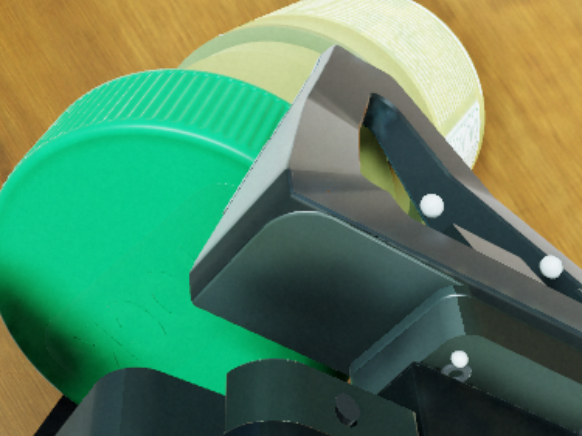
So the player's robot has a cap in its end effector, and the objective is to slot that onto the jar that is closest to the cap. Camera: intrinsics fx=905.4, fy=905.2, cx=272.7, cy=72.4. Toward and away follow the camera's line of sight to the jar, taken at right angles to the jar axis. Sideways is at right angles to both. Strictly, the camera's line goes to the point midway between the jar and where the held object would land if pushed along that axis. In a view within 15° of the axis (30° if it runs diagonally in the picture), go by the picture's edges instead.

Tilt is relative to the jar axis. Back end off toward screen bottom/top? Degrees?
Toward screen bottom, 14.9°
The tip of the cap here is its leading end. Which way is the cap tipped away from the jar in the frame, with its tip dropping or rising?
rising
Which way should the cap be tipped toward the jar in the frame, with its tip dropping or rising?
dropping
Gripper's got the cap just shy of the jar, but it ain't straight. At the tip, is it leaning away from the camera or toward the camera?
Away
